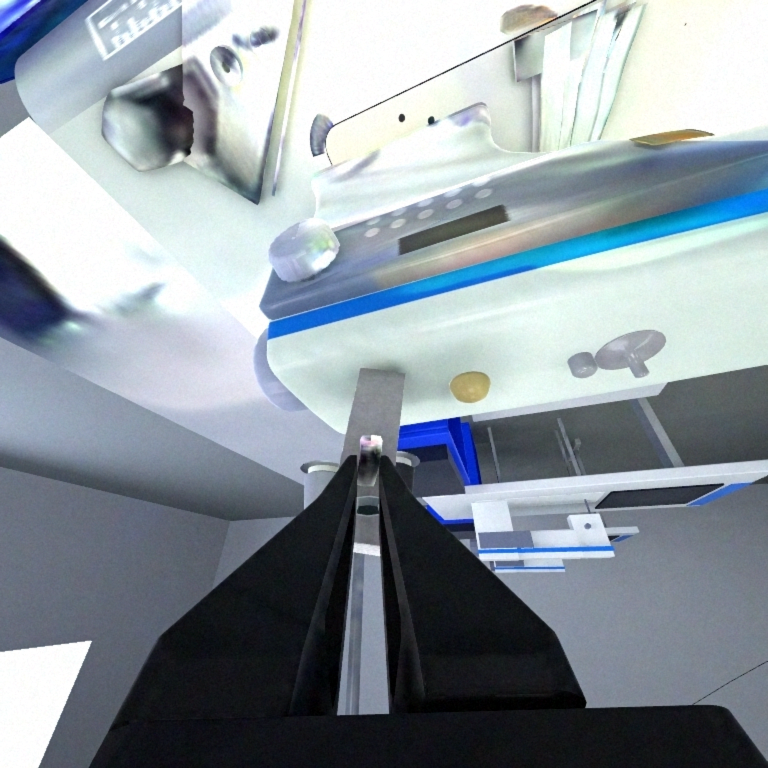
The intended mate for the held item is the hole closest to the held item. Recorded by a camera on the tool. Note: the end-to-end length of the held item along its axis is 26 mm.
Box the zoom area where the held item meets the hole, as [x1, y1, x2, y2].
[280, 410, 410, 540]
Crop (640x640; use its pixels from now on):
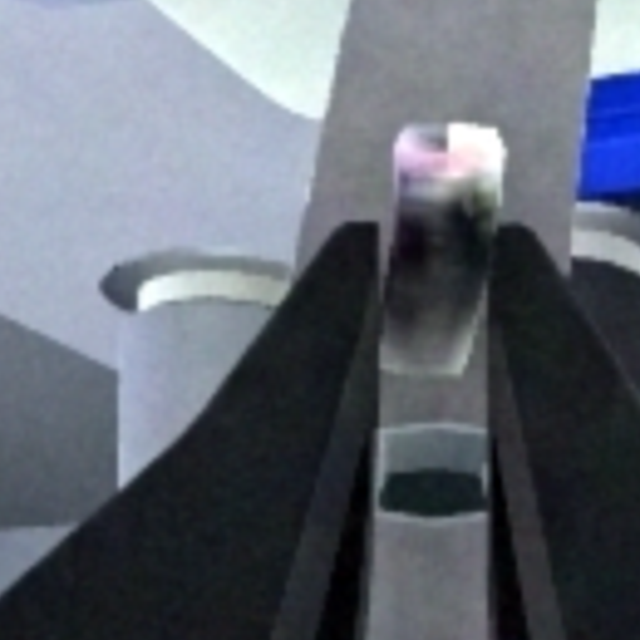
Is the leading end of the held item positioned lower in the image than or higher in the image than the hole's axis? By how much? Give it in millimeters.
Higher, 6.0 mm
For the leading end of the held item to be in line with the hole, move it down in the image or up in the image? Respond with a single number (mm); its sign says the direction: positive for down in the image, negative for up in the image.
+6.0
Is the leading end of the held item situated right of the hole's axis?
No
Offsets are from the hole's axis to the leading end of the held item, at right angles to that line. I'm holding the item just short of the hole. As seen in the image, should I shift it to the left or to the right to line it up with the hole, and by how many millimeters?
To the right, 1.8 mm
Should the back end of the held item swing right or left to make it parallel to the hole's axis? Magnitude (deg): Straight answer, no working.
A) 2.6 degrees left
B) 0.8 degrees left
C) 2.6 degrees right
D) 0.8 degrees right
A
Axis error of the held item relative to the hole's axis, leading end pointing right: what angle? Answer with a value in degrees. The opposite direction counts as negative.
-2.6
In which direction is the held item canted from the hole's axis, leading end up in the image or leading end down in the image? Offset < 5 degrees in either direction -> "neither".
Down
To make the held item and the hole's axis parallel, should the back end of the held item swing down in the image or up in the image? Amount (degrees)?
Down, 14.2 degrees
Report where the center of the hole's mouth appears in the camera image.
(436, 472)
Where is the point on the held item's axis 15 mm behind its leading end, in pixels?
(436, 242)
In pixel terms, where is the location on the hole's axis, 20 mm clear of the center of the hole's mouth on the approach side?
(443, 413)
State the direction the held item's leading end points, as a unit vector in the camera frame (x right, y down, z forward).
[-0.11, 0.74, 0.66]
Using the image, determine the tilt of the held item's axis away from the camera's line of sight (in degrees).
30.5 degrees
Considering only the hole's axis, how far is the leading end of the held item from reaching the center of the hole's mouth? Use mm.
Unclear when looking along the axis: about 6 to 21 mm. A look from the side would help.
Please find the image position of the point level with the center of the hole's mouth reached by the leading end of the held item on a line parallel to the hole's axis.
(418, 401)
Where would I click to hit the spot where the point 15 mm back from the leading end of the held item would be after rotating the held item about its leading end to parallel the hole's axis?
(425, 289)
